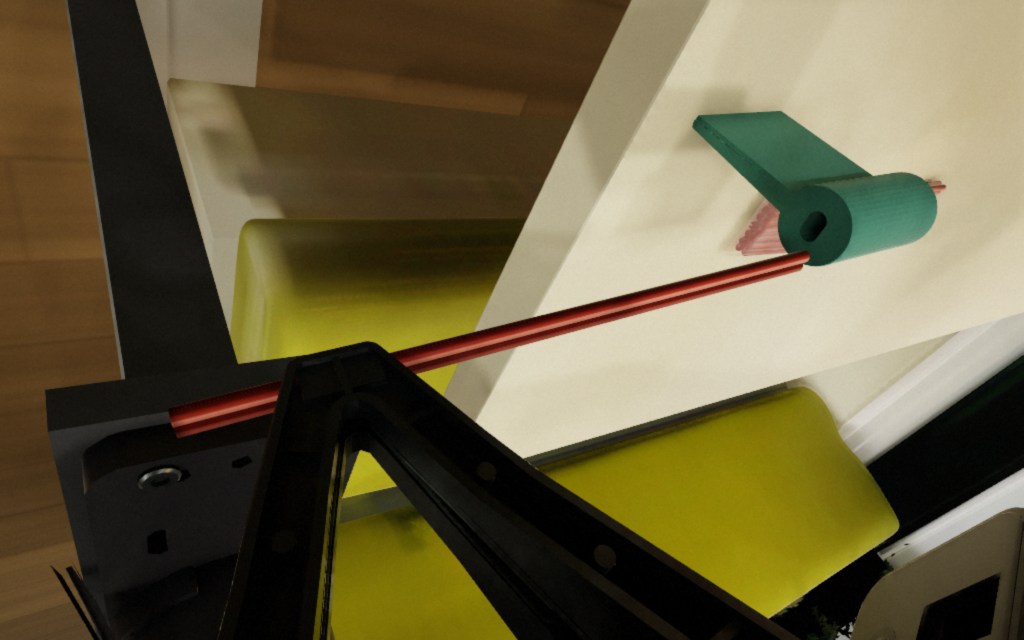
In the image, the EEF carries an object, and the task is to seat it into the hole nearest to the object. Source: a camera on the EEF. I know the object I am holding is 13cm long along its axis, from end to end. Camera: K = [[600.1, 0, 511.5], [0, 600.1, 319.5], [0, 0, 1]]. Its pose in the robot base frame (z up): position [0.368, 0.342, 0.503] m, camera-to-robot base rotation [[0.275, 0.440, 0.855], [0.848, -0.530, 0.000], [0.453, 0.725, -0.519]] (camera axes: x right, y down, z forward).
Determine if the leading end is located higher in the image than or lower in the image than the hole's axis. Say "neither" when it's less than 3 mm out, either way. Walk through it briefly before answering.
Leading end at (801, 260), hole at (812, 226)
Gap along the axis ≈ 10.3 mm
Pushed straight in, it lands at (828, 254)
Its miss has a component of 30.3 px toward the bottom of the picture
Scale that way ≈ 4.15 px/mm
Offset = 30.3 / 4.15 = 7.3 mm
Answer: lower
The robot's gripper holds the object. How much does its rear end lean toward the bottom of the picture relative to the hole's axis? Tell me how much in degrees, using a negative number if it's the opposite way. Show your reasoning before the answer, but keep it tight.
Leading end at (801, 260)
50 mm back along its center line: (628, 305)
If it were straight, that would be at (636, 300)
The difference has a component of 3.6 px toward the bottom of the picture
At about 5.14 px/mm, that's 3.6 / 5.14 = 0.7 mm
Its rear end leans asin(0.7 / 50) = 1° that way, so its leading end points toward the top of the picture
Answer: 1
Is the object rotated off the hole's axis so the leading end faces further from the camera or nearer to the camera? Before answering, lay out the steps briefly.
If it were straight, the object would be seen about 36° from end-on
It's seen about 39° from end-on
Its rear end leans 39 - 36 = 3° further from the camera, so its leading end points nearer to the camera
Answer: nearer
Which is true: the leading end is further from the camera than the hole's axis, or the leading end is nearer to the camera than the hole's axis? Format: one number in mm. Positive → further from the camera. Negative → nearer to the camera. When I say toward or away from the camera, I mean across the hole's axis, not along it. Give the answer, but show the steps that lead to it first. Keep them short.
Leading end at (801, 260), hole at (812, 226)
Gap along the axis ≈ 10.3 mm
Pushed straight in, it lands at (828, 254)
Its miss has a component of 9.2 px nearer to the camera
Scale that way ≈ 3.89 px/mm
Offset = 9.2 / 3.89 = 2.4 mm
Answer: -2.4
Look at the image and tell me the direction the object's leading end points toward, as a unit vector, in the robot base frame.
[0.50, 0.86, 0.02]
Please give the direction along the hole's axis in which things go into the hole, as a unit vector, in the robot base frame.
[0.55, 0.83, 0.00]
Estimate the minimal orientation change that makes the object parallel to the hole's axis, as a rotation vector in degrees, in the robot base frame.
[-1, 1, -3]
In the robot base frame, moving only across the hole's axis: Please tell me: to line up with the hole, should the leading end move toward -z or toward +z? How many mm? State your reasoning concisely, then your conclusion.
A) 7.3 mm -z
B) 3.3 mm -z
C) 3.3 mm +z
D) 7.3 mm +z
Move toward the bottom of the picture ≈ -7.3 mm, along [0.50, -0.33, 0.80]
Move further from the camera ≈ 2.4 mm, along [0.66, -0.44, -0.61]
z: -7.3 × 0.8 + 2.4 × -0.61 = -7.3 mm
Answer: A
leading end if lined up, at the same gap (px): (785, 232)
